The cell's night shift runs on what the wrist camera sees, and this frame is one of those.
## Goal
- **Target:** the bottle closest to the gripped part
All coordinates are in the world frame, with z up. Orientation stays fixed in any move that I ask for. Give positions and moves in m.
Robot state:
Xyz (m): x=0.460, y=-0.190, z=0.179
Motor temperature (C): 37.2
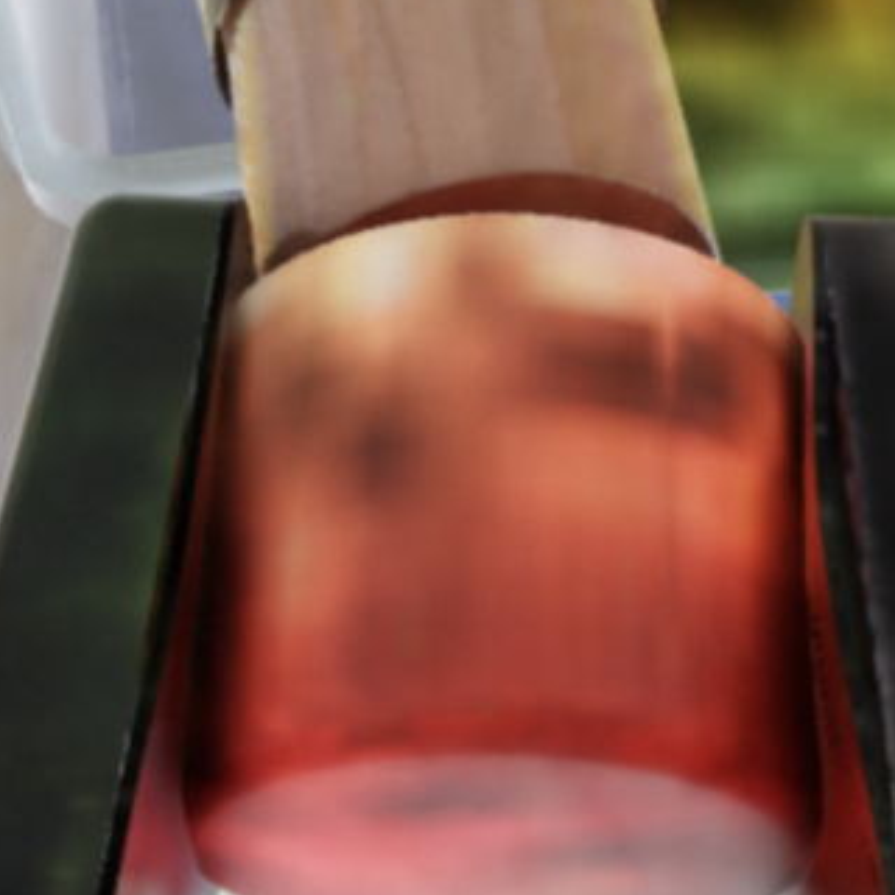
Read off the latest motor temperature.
37.2 C
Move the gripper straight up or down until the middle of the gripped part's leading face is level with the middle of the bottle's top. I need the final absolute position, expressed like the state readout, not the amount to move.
x=0.460, y=-0.190, z=0.173
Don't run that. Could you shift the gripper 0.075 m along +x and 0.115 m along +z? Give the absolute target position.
x=0.535, y=-0.190, z=0.294
